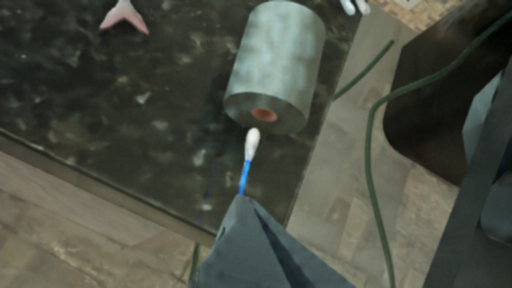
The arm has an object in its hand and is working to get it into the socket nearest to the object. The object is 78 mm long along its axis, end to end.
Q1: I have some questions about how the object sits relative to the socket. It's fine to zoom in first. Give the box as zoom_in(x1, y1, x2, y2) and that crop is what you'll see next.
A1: zoom_in(200, 90, 320, 210)
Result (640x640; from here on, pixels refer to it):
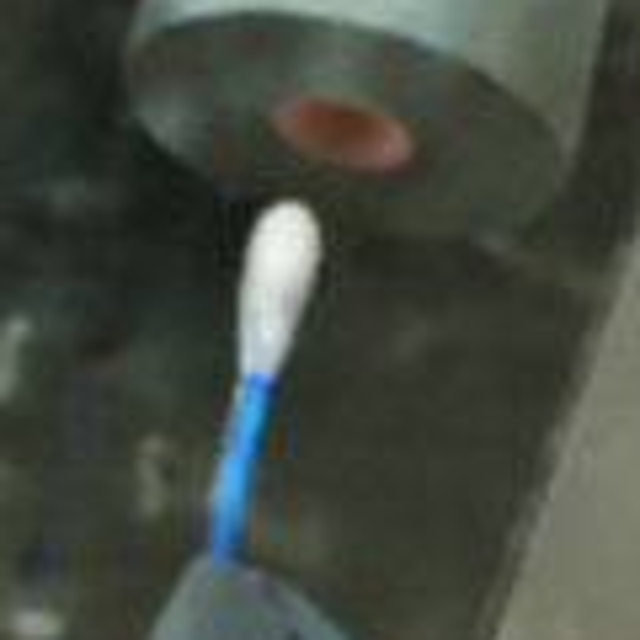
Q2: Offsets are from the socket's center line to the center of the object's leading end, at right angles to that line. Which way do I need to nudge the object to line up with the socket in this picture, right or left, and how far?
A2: Right, 2 mm
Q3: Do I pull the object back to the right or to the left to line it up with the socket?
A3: right
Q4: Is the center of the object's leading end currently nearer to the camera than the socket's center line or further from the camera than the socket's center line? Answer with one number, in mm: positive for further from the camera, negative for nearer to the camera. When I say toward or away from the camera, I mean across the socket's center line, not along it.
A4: 4
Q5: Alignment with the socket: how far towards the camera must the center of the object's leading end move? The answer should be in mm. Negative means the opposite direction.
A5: 4
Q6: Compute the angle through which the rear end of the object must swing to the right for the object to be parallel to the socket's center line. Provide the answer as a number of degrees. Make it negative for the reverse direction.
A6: -2
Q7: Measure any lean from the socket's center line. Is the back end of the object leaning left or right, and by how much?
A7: Right, 2°
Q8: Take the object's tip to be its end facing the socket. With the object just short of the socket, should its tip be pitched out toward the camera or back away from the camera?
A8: Out toward the camera
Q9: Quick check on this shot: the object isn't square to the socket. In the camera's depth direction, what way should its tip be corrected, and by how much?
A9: Toward the camera, 9°
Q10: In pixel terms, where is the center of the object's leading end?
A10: (293, 209)
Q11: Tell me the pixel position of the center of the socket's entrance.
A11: (342, 133)
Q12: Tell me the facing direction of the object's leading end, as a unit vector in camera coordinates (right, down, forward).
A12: [0.18, -0.84, 0.50]
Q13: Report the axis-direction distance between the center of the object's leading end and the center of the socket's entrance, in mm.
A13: 6
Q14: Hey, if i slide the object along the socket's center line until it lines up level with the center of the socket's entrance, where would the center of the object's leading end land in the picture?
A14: (309, 148)
